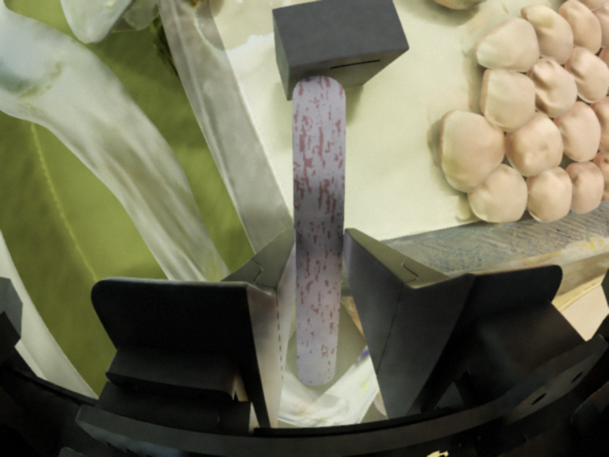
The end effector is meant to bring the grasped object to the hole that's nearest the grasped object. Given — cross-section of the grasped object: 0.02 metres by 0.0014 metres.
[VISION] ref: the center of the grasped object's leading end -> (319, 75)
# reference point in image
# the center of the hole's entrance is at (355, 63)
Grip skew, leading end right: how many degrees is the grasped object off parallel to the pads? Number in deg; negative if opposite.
-1
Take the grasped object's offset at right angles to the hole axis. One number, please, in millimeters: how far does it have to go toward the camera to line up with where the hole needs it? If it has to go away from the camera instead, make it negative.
-4.0 mm
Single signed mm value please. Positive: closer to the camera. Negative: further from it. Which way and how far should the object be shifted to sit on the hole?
-4.0
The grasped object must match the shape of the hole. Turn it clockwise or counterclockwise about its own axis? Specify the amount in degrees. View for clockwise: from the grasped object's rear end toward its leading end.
counterclockwise, 2°
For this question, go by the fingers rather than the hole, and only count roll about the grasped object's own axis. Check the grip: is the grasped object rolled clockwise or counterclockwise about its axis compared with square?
clockwise
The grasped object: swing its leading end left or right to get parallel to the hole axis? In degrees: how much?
left, 14°
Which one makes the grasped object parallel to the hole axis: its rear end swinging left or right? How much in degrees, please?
right, 14°
